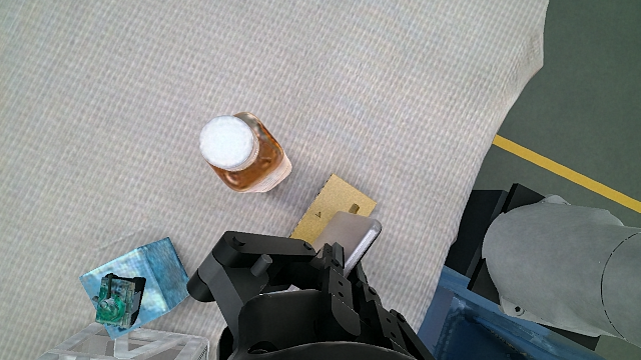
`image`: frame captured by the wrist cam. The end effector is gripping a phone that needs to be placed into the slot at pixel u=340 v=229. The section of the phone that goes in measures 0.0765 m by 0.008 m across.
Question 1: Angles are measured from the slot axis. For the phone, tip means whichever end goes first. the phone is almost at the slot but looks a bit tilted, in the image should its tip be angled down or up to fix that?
its tip should be angled up.

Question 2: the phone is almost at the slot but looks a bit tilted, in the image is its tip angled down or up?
its tip is angled down.

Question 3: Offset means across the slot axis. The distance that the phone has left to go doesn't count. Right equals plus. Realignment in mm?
27.3 mm

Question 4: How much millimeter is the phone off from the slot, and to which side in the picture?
27.3 mm to the left

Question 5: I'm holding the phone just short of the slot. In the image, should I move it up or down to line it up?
up

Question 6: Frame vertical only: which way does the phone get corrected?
Toward the top

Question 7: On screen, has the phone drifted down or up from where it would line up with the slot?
Down

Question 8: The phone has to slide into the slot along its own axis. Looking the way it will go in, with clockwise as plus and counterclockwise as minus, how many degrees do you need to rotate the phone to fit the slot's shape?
-3.8°
